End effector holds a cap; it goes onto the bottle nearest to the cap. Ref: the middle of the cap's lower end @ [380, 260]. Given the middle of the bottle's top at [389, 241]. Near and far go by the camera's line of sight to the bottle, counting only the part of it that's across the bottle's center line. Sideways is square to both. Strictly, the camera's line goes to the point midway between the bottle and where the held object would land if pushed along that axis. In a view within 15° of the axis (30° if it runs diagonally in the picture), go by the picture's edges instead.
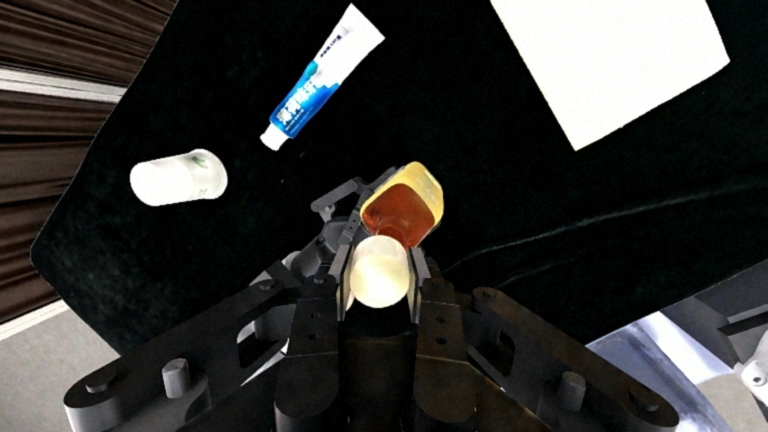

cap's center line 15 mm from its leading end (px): [380, 272]
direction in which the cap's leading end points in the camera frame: [0.00, -0.28, 0.96]
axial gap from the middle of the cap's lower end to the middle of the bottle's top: 31.1 mm
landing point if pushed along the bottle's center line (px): [389, 241]
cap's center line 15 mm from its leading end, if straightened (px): [375, 272]
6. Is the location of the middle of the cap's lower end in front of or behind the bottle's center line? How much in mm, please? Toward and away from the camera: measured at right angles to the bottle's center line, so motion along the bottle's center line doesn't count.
0.3 mm in front
